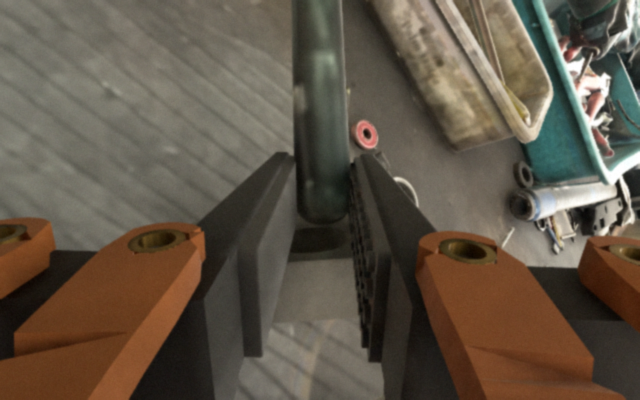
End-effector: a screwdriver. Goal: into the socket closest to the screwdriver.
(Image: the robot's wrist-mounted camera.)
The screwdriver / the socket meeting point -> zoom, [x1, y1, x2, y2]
[150, 20, 450, 320]
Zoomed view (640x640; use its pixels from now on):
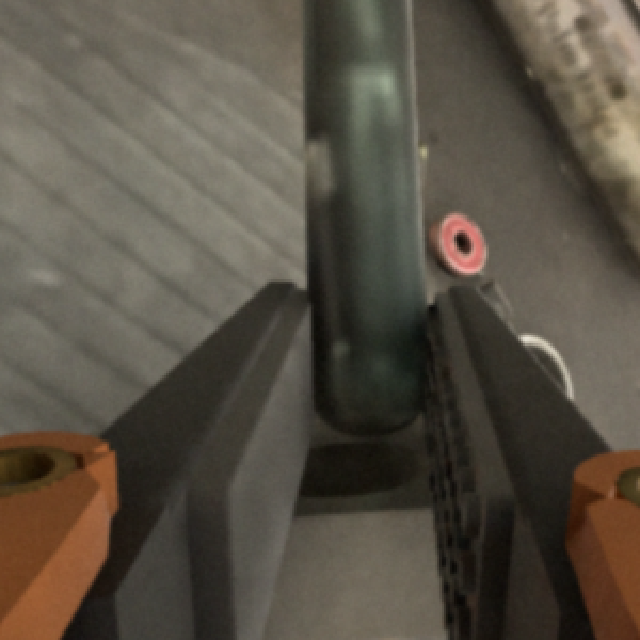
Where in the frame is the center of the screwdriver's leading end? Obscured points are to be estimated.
(372, 434)
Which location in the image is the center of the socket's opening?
(344, 467)
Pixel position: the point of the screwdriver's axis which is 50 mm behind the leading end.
(350, 74)
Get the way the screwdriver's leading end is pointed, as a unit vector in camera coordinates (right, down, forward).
[0.06, 0.92, 0.38]
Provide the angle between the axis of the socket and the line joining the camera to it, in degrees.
64 degrees
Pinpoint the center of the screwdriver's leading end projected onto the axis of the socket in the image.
(344, 459)
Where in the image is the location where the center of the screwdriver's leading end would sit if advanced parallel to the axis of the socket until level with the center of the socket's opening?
(372, 441)
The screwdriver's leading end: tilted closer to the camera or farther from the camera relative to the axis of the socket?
Farther
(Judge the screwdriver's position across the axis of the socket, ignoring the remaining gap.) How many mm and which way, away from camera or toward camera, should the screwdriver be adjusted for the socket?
8 mm toward the camera.
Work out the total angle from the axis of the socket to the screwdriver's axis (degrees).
3 degrees
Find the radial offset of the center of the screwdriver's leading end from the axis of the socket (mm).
9 mm
